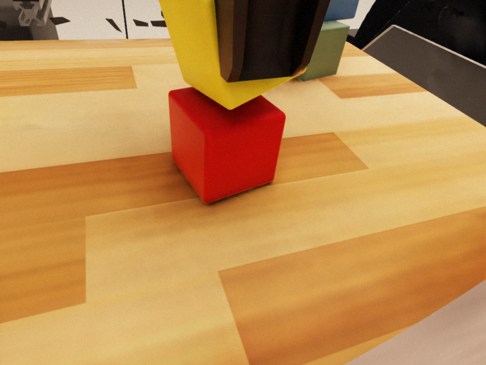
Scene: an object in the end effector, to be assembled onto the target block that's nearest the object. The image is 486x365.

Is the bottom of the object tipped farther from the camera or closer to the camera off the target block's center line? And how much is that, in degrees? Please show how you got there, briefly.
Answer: Bottom at x=242, y=78
10 mm back along its center line: x=237, y=47
If it were straight, that would be at x=245, y=46
The difference has a component of 0.5 px closer to the camera
At about 1.1 px/mm, that's 0.5 / 1.1 = 0.5 mm
Its tail end leans asin(0.5 / 10) = 3° that way, so its bottom points farther from the camera
Answer: 3° farther
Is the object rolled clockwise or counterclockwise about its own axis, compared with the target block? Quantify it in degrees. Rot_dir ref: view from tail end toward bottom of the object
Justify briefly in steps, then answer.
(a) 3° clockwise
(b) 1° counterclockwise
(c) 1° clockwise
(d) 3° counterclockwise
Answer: Across its bottom, its midline runs from x=204, y=96 to x=277, y=61
Matched to the target block, that would run from x=203, y=95 to x=279, y=61
So it's rolled about 3° counterclockwise
Answer: d
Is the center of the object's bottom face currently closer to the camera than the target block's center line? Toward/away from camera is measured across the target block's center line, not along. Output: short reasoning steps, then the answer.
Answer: Bottom at x=242, y=78, target block at x=226, y=100
Gap along the axis ≈ 6.7 mm
Pushed straight on, it lands at x=241, y=97
Its miss has a component of 5.1 px farther from the camera
Scale that way ≈ 1.37 px/mm
Offset = 5.1 / 1.37 = 3.7 mm
Answer: no
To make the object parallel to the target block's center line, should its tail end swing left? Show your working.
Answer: Bottom at x=242, y=78
10 mm back along its center line: x=237, y=47
If it were straight, that would be at x=245, y=46
The difference has a component of 8.6 px left
At about 3.27 px/mm, that's 8.6 / 3.27 = 2.6 mm
Its tail end leans asin(2.6 / 10) = 15° that way, so its bottom points right
Answer: no
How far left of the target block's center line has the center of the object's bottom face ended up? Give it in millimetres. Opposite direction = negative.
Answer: -4.8
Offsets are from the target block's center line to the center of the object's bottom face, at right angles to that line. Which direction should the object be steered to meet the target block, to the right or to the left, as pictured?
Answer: It should be steered to the left.
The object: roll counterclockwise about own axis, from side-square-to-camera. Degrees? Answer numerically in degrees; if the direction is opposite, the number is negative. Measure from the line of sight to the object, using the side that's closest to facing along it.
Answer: 30
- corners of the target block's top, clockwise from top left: x=166, y=89, x=240, y=77, x=288, y=113, x=206, y=132
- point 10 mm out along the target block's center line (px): x=228, y=71
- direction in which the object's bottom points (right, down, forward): [0.17, 0.73, 0.67]
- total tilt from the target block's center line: 15°
